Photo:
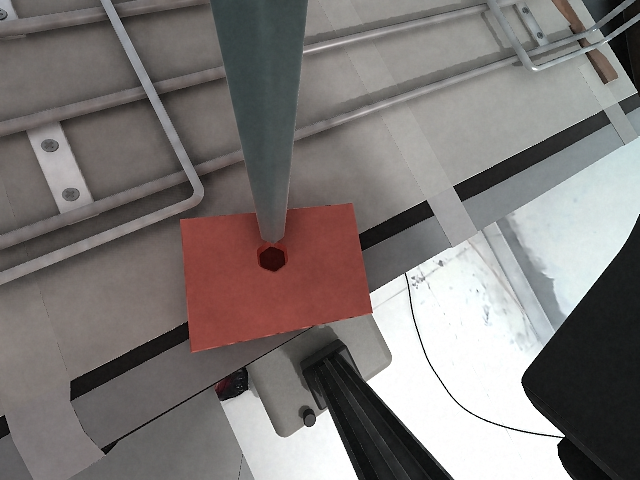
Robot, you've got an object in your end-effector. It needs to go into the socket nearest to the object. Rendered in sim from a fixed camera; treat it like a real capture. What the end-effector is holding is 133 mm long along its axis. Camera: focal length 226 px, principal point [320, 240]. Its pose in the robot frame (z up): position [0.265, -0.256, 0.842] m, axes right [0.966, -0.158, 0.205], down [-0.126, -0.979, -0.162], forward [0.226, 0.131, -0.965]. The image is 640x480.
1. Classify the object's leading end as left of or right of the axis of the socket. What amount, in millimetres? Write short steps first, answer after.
Leading end at [272, 232], socket at [272, 255]
Gap along the axis ≈ 4.6 mm
Pushed straight in, it lands at [272, 234]
Its miss has a component of 1.1 px left
Scale that way ≈ 2.76 px/mm
Offset = 1.1 / 2.76 = 0.4 mm
Final answer: Left, 0.4 mm
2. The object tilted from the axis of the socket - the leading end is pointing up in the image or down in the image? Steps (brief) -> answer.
Leading end at [272, 232]
50 mm back along its center line: [265, 122]
If it were straight, that would be at [272, 161]
The difference has a component of 40.4 px up in the image
At about 6.44 px/mm, that's 40.4 / 6.44 = 6.3 mm
Its upper end leans asin(6.3 / 50) = 7° that way, so its leading end points down in the image
Final answer: Down
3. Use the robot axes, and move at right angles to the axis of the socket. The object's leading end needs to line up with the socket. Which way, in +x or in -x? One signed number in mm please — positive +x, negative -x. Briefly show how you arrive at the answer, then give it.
Move right ≈ 0.4 mm, along [0.99, -0.16, 0.00]
Move down in the image ≈ 8.0 mm, along [-0.16, -0.99, 0.00]
x: 0.4 × 0.99 + 8.0 × -0.16 = -0.9 mm
Final answer: -0.9
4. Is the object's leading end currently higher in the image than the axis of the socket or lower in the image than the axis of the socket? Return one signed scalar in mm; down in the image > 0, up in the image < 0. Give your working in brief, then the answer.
Leading end at [272, 232], socket at [272, 255]
Gap along the axis ≈ 4.6 mm
Pushed straight in, it lands at [272, 234]
Its miss has a component of 21.4 px up in the image
Scale that way ≈ 2.68 px/mm
Offset = 21.4 / 2.68 = 8.0 mm
Final answer: -8.0
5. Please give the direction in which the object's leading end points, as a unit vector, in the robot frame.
[0.00, -0.13, -0.99]
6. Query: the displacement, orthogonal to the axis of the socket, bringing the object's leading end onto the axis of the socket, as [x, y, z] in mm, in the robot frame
[-0.9, -7.9, 0.0]
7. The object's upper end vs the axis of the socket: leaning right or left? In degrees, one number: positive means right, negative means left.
-1
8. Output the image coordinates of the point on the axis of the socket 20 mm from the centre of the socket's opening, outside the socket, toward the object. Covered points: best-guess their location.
[272, 249]
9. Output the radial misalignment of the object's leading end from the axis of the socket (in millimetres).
8.0 mm
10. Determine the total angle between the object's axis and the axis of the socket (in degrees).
7°
